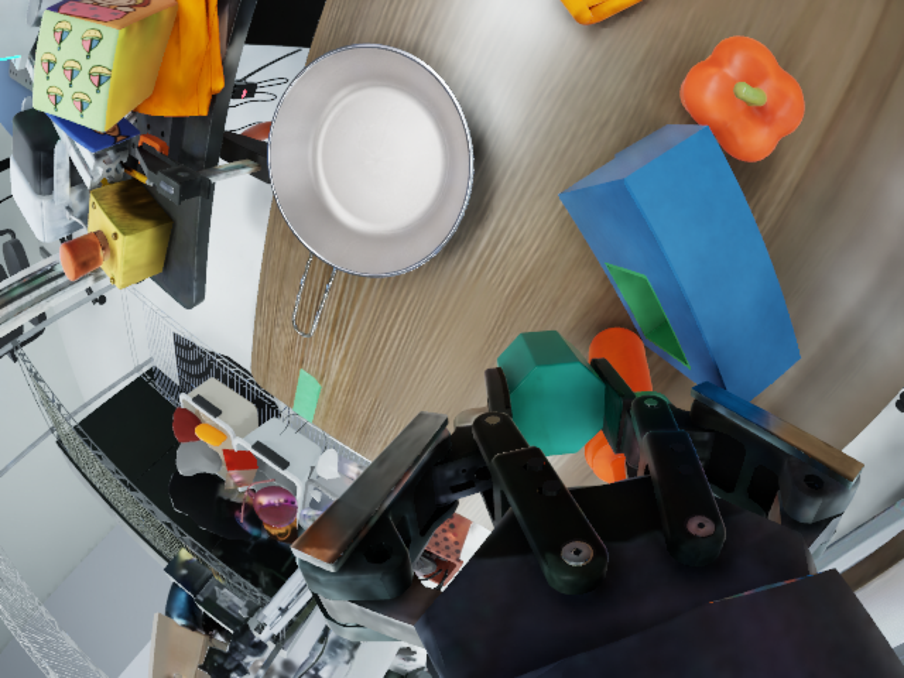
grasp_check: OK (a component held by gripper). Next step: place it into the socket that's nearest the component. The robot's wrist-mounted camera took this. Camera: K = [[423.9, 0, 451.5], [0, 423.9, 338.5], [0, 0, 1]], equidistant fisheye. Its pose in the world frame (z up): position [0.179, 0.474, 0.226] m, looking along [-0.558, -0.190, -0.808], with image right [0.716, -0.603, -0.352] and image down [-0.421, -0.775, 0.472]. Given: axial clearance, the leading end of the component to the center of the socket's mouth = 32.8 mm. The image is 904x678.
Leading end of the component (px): [580, 355]
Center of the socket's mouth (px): [646, 311]
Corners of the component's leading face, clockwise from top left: [553, 327], [582, 353], [611, 390], [577, 359]
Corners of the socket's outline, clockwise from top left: [607, 265], [645, 278], [688, 365], [645, 336]
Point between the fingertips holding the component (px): [547, 383]
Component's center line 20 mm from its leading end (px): [545, 392]
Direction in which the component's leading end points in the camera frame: [0.64, -0.73, -0.24]
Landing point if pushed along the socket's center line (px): [647, 310]

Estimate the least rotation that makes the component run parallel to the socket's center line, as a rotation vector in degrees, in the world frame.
[-6, 1, -14]

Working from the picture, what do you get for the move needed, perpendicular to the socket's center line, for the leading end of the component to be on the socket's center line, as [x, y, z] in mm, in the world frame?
[-1.1, -1.4, -2.3]

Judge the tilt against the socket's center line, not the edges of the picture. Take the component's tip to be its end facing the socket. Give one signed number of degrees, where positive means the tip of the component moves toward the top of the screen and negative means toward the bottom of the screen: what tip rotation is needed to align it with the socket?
-13

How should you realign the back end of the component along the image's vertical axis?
Tilt it up

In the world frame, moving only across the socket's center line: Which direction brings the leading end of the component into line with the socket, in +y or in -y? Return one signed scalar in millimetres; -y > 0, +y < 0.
1.4

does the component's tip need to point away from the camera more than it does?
yes

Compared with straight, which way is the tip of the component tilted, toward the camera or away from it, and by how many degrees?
Toward the camera, 7°

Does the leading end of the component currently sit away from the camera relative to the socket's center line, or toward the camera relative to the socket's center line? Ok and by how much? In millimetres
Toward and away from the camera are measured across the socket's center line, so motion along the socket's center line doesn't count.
Unclear from this view: somewhere between 12.0 mm toward and 1.0 mm toward. I'd look again from closer, or from another side.

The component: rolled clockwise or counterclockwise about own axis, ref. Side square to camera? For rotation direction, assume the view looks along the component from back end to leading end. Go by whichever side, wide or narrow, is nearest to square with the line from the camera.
Clockwise
